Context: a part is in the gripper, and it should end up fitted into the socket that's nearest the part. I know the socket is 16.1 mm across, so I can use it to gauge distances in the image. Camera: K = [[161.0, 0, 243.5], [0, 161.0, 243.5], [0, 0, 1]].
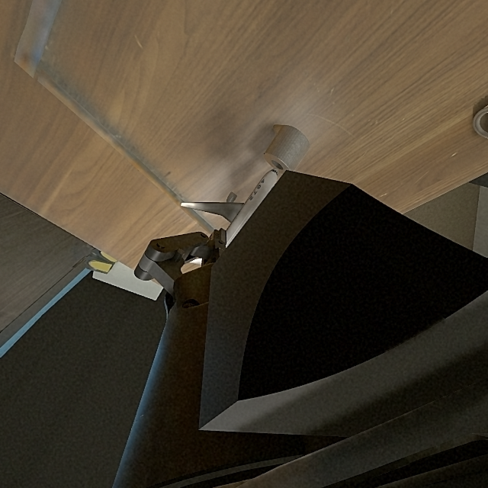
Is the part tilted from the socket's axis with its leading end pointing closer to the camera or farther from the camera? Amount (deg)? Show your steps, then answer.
If it were straight, the part would be seen about 75° from end-on
It's seen about 73° from end-on
Its rear end leans 75 - 73 = 2° closer to the camera, so its leading end points farther from the camera
=> 2° farther
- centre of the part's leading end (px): (277, 168)
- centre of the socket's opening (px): (277, 165)
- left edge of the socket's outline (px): (271, 160)
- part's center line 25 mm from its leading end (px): (263, 187)
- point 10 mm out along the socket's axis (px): (271, 173)
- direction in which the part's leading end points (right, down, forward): [0.57, -0.80, -0.16]
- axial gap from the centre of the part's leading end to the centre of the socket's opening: 2.7 mm
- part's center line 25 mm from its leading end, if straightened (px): (263, 187)
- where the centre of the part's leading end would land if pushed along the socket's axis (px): (278, 166)
